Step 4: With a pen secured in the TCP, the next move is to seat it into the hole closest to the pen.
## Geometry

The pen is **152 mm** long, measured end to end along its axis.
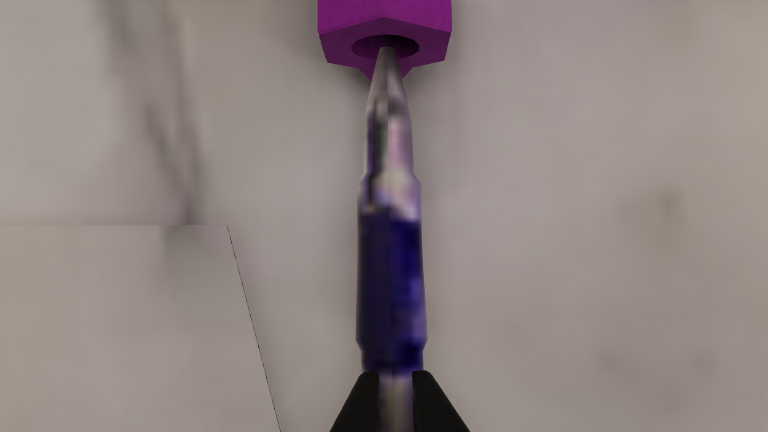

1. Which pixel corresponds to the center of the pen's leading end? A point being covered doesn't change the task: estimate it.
(386, 48)
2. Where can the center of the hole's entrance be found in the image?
(385, 48)
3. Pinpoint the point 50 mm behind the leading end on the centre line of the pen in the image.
(392, 313)
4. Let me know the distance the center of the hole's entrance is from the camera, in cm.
11.8 cm
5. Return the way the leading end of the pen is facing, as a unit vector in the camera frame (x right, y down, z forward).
[-0.02, -1.00, 0.08]
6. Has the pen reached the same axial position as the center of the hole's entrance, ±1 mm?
Yes
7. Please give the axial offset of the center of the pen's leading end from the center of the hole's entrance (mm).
0.7 mm
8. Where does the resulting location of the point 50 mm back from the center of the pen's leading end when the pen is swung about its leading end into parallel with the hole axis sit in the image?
(390, 313)
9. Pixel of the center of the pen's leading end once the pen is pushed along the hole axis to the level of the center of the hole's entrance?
(386, 45)
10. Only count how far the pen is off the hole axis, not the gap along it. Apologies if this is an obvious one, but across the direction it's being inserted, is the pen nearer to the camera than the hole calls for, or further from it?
nearer
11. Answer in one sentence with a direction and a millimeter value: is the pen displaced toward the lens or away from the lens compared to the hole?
It is displaced 1.7 mm toward the lens.
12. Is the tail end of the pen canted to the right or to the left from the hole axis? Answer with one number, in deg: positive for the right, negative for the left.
1
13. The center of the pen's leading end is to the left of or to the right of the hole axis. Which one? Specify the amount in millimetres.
Right, 0.3 mm
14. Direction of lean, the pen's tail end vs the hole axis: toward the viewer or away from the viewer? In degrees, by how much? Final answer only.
Away, 1°
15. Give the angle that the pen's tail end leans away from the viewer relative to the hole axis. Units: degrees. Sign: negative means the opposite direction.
1
